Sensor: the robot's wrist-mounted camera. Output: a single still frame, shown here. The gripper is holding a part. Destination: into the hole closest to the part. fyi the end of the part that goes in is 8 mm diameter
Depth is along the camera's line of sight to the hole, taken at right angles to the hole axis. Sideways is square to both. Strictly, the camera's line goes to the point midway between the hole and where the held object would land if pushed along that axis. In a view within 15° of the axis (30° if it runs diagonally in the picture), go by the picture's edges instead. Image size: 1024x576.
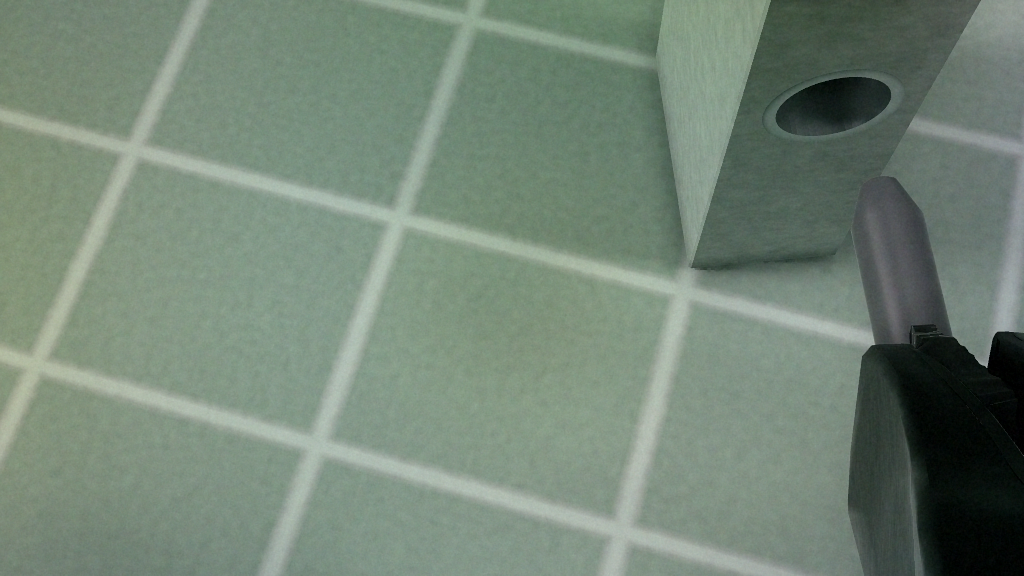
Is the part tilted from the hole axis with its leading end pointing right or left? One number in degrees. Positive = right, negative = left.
0.2

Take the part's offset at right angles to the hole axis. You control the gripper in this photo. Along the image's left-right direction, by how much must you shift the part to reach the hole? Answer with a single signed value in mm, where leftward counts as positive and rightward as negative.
+3.1 mm

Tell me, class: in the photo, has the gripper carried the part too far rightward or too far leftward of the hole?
It has carried it too far rightward.

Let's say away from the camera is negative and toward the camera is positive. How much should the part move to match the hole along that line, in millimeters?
-3.5 mm
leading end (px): (878, 182)
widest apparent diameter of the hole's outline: 119 px
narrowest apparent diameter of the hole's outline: 53 px
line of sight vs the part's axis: 66.8 deg
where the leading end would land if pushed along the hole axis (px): (856, 87)
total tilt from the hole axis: 0.7 deg
